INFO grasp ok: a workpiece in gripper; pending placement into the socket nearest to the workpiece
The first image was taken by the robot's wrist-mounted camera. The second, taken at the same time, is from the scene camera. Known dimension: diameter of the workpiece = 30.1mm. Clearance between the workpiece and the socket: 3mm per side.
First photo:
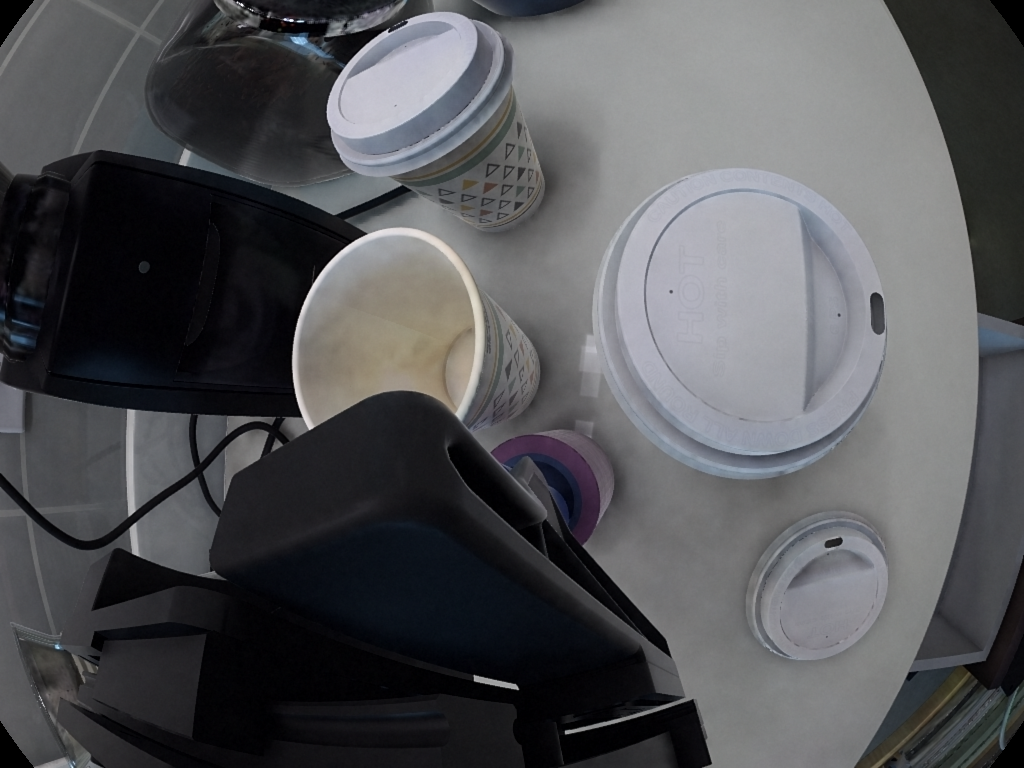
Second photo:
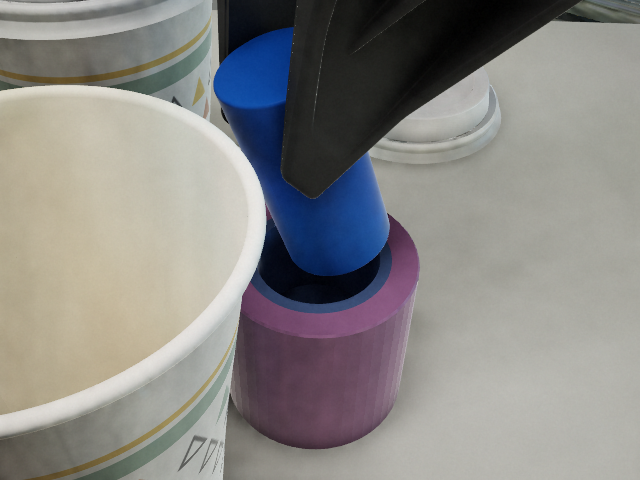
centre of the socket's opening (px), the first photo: [533, 501]
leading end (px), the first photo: [534, 517]
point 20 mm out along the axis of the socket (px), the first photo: [518, 510]
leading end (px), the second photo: [338, 235]
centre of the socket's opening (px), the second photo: [318, 256]
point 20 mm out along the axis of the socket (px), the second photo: [319, 203]
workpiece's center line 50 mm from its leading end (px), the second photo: [286, 95]
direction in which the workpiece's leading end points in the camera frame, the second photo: [0.26, 0.65, 0.71]
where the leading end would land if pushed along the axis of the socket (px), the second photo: [337, 249]
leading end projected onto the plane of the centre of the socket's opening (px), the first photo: [538, 514]
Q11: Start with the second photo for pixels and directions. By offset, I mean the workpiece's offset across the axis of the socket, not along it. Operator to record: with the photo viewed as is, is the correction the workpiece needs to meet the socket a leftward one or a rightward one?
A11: Leftward
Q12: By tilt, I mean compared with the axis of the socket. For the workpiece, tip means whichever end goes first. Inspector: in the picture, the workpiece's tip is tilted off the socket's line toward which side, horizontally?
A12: Right
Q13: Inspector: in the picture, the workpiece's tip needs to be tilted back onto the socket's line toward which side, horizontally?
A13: Left
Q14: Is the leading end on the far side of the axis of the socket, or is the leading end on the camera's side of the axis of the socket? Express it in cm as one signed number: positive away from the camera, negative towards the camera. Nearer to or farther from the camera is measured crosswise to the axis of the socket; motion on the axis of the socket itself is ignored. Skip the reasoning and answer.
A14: 0.32
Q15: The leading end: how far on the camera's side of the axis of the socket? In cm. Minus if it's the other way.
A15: -0.32
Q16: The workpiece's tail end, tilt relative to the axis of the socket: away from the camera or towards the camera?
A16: towards
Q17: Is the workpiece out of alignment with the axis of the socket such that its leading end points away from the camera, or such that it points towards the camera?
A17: away
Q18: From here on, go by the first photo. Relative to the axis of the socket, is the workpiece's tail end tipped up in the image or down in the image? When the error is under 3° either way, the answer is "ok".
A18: up
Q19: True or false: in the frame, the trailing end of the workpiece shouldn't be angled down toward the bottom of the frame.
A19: False
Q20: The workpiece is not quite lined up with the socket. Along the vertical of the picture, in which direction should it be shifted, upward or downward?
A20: Upward
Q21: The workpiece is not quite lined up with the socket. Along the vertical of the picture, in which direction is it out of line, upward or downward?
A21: Downward
